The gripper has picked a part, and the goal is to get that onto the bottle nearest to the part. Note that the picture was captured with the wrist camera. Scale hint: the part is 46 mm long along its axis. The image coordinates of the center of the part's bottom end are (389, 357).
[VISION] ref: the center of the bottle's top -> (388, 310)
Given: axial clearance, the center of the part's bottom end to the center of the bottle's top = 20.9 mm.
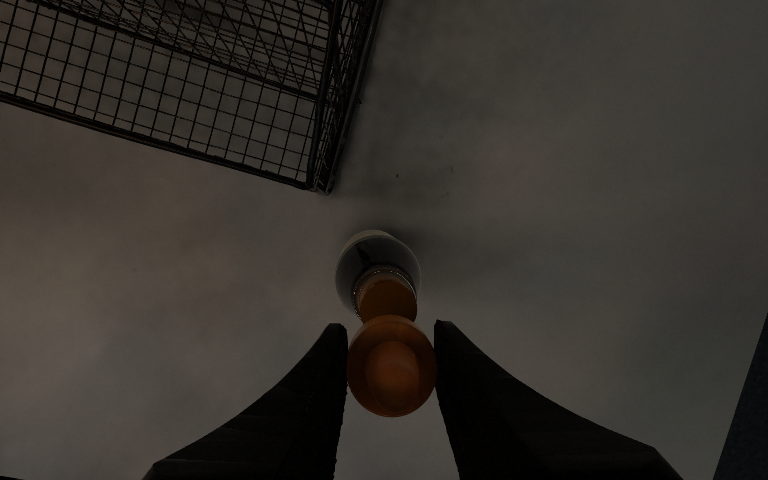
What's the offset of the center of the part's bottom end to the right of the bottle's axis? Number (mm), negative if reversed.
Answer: -5

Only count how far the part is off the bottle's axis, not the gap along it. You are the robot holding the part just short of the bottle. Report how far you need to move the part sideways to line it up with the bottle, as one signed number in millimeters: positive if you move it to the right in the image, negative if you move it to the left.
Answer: +5 mm

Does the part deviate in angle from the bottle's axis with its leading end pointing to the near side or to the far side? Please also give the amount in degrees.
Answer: far side, 15°

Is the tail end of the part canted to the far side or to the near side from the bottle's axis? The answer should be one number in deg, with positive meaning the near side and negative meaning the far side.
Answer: +15

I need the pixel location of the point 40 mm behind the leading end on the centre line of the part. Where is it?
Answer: (395, 385)

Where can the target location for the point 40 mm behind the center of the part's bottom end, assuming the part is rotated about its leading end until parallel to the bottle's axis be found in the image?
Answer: (405, 424)

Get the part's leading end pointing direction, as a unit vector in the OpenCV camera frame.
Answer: [-0.02, 0.16, 0.99]

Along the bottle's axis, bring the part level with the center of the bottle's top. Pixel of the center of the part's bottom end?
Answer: (384, 336)

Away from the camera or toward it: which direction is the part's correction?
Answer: Toward the camera.

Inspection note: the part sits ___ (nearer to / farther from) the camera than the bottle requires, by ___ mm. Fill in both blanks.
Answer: Farther from, 11 mm
